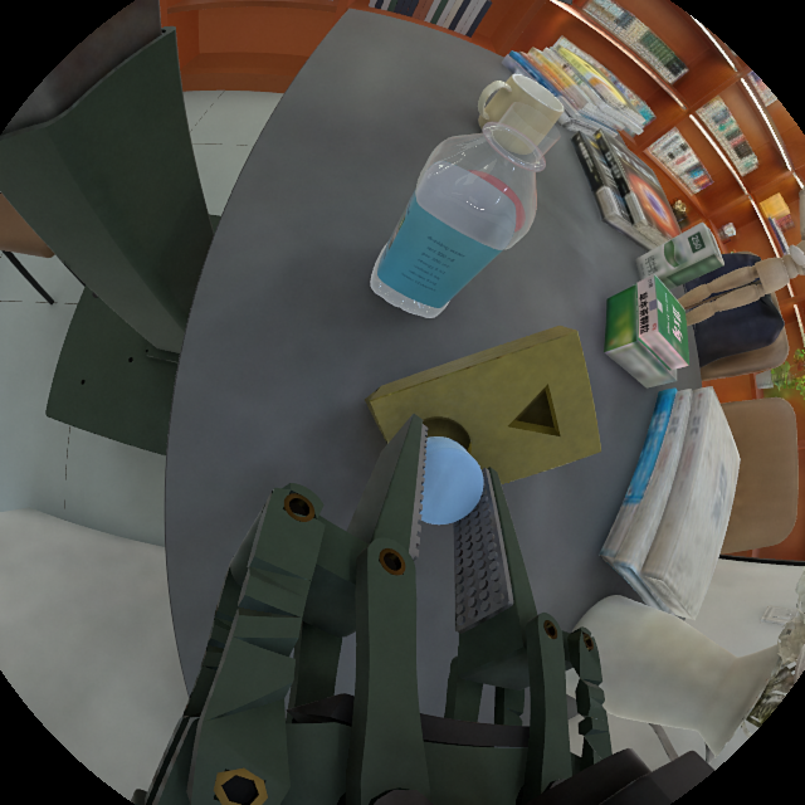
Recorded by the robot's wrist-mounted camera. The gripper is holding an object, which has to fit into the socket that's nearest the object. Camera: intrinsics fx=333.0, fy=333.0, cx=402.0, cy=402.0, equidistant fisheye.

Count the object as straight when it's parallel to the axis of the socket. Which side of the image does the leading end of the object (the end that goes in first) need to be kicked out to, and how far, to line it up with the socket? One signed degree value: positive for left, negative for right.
-14°
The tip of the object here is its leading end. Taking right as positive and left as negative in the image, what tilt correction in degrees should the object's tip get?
14°
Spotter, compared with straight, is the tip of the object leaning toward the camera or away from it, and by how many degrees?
Away from the camera, 13°
